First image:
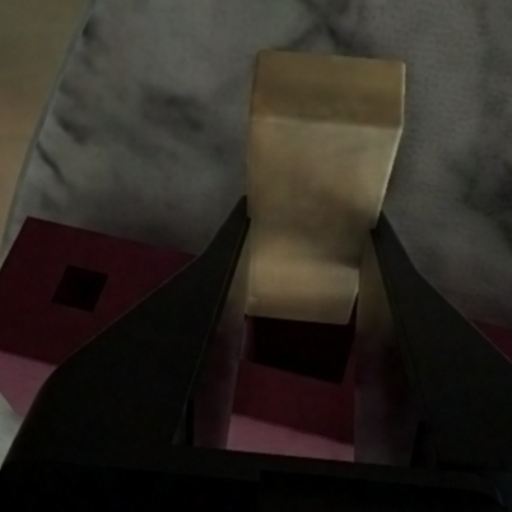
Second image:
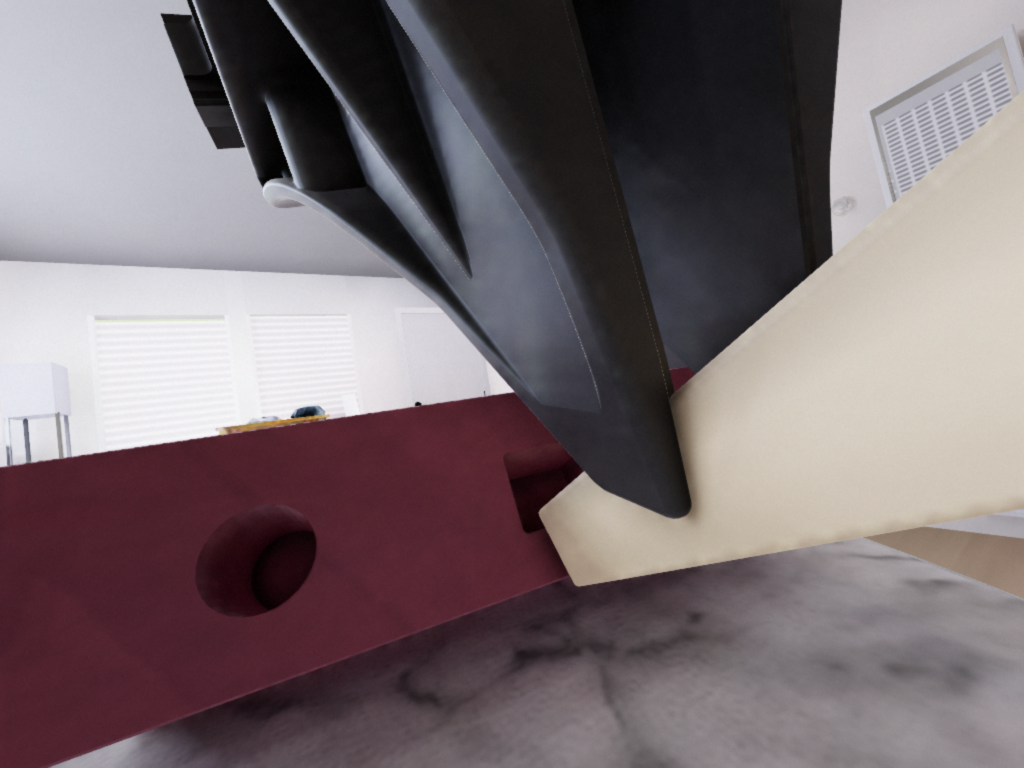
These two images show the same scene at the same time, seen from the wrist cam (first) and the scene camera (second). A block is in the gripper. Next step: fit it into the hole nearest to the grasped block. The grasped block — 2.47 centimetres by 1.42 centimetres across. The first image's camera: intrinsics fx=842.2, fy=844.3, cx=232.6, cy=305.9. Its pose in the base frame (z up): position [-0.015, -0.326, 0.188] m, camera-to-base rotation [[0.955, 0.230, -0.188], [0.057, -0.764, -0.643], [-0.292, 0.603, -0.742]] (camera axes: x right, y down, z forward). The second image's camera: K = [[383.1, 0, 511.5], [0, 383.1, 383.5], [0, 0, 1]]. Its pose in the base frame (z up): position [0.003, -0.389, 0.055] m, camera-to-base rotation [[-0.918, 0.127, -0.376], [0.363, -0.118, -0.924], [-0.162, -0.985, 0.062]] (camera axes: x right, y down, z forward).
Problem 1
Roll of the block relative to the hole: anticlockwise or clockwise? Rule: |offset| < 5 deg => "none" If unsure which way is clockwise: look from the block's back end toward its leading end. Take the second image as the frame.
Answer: Anticlockwise
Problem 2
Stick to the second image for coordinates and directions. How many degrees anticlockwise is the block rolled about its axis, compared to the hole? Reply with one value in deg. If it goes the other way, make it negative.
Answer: 10
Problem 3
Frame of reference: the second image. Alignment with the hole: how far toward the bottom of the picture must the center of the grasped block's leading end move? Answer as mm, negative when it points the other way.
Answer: -10
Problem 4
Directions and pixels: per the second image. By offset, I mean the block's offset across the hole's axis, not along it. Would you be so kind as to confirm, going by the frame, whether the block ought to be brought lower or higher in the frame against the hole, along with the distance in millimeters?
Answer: Higher, 10 mm
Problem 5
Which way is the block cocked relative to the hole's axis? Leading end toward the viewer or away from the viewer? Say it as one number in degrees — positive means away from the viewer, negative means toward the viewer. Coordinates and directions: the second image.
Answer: 3
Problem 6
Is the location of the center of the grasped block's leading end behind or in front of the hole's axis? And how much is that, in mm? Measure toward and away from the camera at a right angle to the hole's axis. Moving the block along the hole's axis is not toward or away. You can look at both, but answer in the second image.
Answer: 0 mm
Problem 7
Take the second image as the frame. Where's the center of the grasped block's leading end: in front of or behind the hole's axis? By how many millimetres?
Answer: 0 mm
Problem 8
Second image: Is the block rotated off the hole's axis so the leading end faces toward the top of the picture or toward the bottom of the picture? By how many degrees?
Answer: Down, 3 deg
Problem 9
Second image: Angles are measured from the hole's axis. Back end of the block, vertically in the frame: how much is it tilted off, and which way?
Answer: 3°, up
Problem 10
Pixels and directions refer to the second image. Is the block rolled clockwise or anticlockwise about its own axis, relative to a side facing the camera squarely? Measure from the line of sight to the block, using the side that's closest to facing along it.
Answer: Anticlockwise
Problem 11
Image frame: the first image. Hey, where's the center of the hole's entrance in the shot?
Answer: (295, 341)
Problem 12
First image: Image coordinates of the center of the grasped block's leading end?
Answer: (298, 295)
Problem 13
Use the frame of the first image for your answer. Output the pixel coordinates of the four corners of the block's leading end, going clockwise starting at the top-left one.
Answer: (251, 264), (351, 274), (348, 326), (245, 316)
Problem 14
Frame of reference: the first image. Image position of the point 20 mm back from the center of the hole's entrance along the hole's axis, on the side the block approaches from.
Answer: (296, 300)
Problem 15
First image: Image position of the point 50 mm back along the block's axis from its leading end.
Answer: (315, 176)
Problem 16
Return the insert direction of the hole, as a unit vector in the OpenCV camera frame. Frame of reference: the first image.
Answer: [0.06, 0.49, 0.87]
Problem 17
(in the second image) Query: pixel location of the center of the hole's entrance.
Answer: (570, 478)
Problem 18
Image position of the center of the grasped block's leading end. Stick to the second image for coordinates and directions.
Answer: (606, 518)
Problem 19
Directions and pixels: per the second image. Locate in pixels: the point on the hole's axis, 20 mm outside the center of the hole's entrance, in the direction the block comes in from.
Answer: (618, 445)
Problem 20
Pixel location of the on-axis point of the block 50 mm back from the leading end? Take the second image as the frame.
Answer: (856, 390)
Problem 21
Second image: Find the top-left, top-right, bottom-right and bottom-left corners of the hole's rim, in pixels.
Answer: (501, 454), (607, 431), (636, 500), (524, 534)
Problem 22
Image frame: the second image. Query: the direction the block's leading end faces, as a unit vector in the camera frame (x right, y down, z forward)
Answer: [-0.21, 0.50, 0.84]
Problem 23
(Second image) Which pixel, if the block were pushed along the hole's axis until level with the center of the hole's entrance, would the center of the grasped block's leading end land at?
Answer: (594, 522)
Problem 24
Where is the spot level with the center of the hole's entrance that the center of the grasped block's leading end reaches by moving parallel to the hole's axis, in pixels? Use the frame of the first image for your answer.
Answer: (298, 305)
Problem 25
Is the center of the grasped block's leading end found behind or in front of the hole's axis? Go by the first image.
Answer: Behind
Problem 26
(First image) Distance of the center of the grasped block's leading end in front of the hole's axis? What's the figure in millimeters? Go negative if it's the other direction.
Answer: -10
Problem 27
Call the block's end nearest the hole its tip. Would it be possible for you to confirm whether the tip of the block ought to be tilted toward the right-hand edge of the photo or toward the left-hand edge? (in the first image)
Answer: It ought to be tilted toward the right-hand edge.
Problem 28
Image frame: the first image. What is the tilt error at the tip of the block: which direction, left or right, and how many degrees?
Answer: Left, 3°
